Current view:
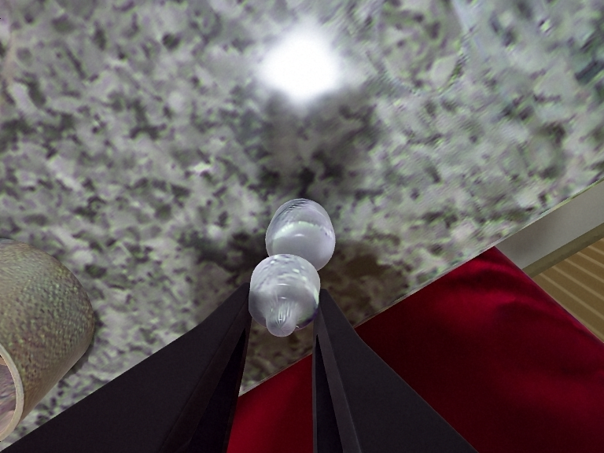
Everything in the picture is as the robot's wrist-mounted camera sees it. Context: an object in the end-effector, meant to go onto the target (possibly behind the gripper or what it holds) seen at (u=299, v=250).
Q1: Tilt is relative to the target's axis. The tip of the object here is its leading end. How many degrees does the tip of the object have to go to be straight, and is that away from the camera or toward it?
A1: 13°, away from the camera
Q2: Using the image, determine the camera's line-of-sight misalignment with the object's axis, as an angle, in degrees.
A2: 41 degrees
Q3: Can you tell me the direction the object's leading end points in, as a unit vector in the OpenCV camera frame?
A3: [0.04, -0.53, 0.85]
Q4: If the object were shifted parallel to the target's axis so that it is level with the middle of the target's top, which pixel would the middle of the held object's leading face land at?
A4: (289, 252)
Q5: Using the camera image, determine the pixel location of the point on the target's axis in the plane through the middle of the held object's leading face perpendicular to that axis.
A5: (298, 277)
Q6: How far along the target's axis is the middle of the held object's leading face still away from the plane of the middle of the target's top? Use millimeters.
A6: 23.2 mm
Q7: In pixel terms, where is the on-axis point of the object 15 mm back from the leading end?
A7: (282, 313)
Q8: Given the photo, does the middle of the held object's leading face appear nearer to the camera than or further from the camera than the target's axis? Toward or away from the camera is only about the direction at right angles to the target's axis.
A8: Further
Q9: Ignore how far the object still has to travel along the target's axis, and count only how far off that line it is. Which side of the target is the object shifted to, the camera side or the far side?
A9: The far side, 1.6 mm.
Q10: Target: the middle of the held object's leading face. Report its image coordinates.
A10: (286, 280)
